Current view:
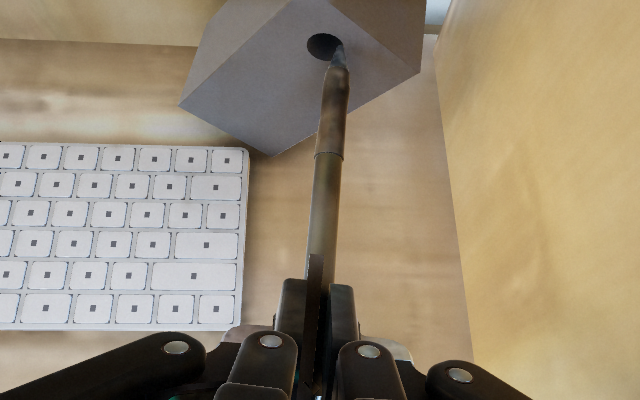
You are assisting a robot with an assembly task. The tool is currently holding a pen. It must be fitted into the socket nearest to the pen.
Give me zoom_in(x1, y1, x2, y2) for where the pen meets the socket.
zoom_in(290, 0, 420, 130)
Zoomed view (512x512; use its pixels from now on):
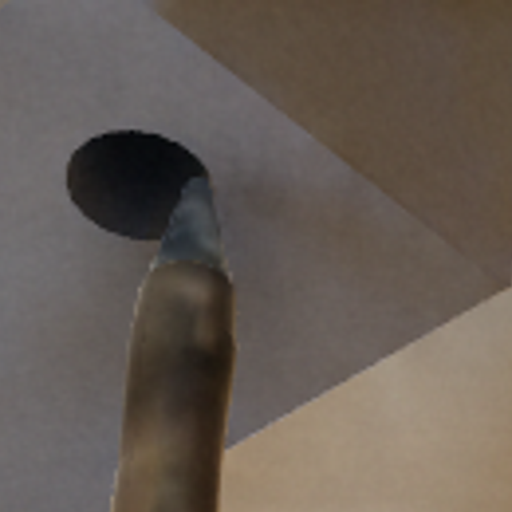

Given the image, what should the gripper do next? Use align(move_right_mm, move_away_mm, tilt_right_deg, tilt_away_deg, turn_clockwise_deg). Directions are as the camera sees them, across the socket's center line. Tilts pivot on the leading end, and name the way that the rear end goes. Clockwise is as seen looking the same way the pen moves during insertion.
align(-5.7, 4.3, -4, -2, 0)
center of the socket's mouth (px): (139, 187)
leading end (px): (198, 184)
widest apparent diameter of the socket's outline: 150 px
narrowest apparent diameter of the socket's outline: 106 px
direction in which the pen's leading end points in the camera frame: [0.09, -0.91, 0.41]
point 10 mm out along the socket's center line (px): (124, 263)
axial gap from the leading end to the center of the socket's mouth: 2.0 mm
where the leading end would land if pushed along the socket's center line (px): (201, 168)
